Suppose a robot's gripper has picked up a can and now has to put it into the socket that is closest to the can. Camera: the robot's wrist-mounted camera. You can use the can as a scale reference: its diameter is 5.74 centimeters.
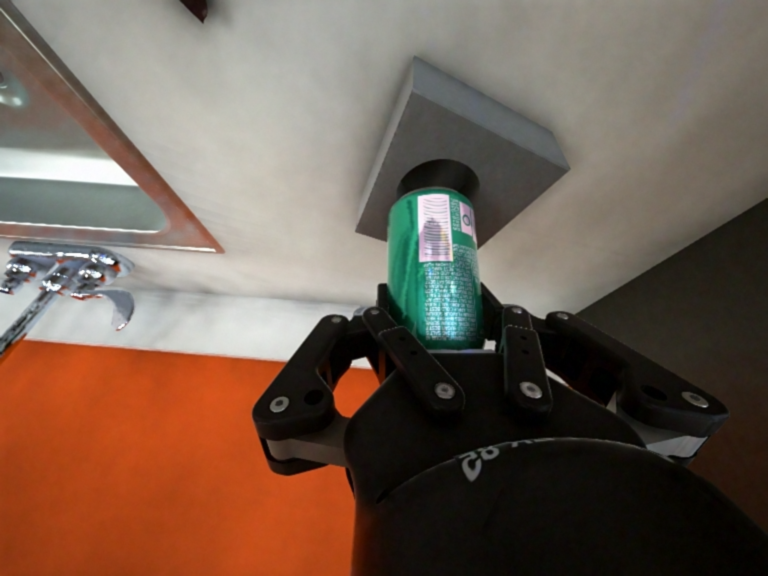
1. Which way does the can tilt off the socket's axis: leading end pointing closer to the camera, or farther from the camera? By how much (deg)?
closer, 16°
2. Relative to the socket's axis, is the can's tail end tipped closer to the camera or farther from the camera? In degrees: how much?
farther, 16°
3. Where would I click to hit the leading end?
(429, 208)
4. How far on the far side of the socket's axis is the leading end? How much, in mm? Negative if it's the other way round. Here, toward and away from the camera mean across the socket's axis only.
0.9
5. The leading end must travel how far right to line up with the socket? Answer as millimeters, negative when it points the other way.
5.4
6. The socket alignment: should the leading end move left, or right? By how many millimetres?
right, 5.4 mm
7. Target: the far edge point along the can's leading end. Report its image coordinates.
(429, 225)
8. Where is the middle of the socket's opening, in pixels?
(436, 198)
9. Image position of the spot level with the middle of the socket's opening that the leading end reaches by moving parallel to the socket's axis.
(428, 200)
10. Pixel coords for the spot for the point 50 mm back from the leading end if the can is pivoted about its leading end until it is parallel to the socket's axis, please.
(430, 266)
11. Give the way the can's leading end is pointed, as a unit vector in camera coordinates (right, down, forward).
[0.01, -0.97, 0.26]
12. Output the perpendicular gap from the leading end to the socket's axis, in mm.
5.5 mm
